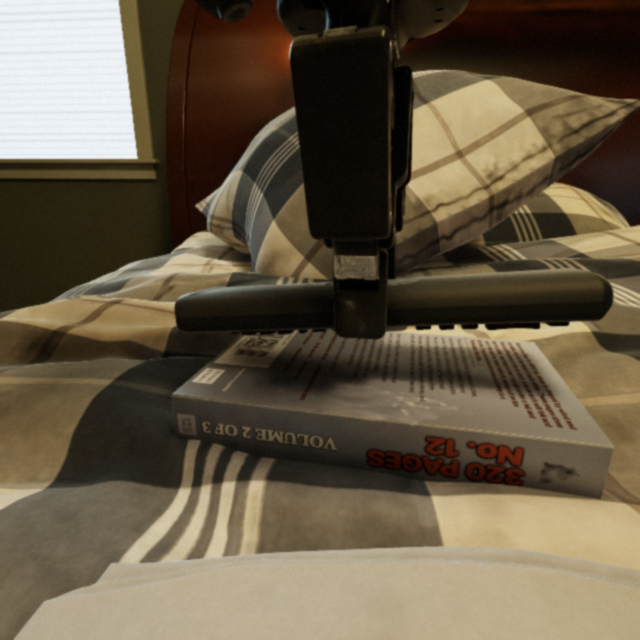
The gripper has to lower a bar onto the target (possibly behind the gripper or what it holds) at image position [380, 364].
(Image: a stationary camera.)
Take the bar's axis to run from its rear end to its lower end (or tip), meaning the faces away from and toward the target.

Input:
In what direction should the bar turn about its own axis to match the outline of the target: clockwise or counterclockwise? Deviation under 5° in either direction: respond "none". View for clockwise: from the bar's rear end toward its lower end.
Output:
none
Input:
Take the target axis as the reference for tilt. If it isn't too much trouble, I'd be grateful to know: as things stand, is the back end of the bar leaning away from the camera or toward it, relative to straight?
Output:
Away
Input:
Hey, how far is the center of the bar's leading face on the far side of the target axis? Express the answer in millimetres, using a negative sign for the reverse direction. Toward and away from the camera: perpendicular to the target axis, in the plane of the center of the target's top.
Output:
-2.2
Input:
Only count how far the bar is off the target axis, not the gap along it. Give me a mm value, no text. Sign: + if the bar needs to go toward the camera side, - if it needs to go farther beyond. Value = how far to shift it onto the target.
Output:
-2.2
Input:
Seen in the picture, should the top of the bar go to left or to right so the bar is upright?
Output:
right
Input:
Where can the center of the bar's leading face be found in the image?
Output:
(384, 326)
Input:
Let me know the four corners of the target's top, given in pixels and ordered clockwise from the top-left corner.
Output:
(170, 394), (256, 321), (534, 341), (617, 447)
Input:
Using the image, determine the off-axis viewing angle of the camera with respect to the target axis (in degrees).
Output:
66.4°
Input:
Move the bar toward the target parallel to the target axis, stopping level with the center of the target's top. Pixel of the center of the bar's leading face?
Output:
(382, 366)
